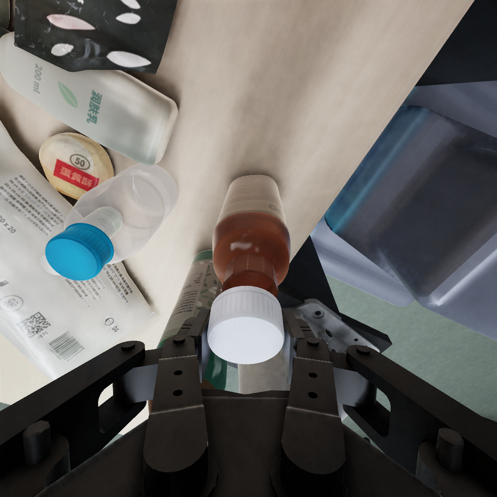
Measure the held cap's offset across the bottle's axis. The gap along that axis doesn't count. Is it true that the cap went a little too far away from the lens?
Yes

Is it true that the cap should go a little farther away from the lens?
No

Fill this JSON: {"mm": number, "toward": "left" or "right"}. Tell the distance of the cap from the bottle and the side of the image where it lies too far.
{"mm": 1.4, "toward": "left"}

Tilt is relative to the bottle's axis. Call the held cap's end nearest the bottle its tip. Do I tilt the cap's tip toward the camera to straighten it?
No.
